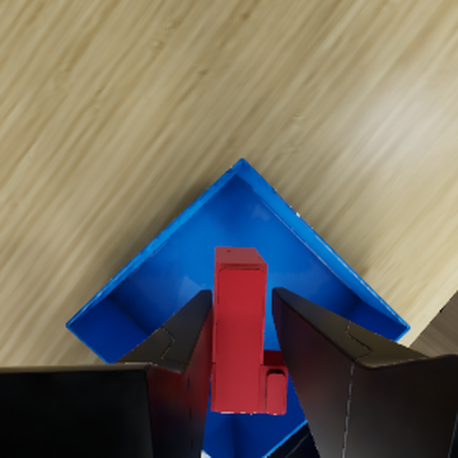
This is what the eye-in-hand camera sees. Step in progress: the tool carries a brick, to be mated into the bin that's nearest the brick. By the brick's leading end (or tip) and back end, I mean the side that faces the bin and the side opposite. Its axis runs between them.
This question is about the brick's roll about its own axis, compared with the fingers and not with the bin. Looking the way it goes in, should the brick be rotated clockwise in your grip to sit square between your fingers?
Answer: No
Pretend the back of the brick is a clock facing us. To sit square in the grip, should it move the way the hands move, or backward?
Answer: It should move backward, 3°.
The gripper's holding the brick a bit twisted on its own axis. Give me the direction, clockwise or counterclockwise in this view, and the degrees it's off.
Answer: Clockwise, 3°
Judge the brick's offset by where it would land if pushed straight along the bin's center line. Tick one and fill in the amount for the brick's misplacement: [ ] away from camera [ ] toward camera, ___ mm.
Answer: Toward camera, 14 mm
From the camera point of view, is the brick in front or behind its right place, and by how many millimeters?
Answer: In front, 14 mm
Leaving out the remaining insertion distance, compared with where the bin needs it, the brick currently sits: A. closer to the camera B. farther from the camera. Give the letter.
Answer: A
